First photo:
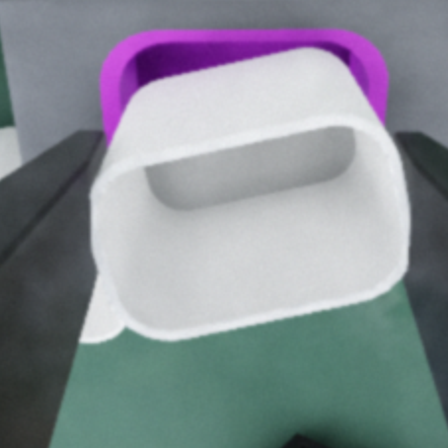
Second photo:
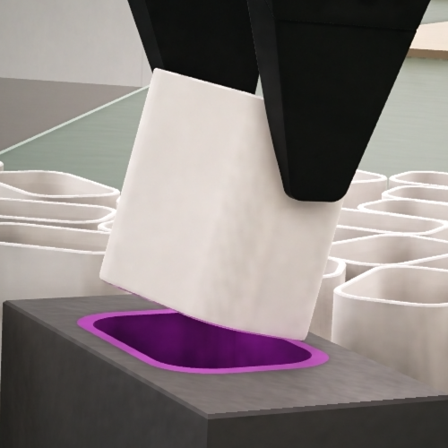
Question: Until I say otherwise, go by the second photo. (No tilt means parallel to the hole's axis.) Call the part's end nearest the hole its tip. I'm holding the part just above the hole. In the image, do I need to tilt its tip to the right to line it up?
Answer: Yes

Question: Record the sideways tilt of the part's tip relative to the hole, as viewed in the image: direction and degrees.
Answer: Left, 12°

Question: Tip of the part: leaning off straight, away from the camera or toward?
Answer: Toward

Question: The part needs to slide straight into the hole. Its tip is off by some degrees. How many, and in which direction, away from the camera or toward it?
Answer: 6 degrees, toward the camera.

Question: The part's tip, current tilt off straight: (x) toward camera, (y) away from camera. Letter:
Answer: x
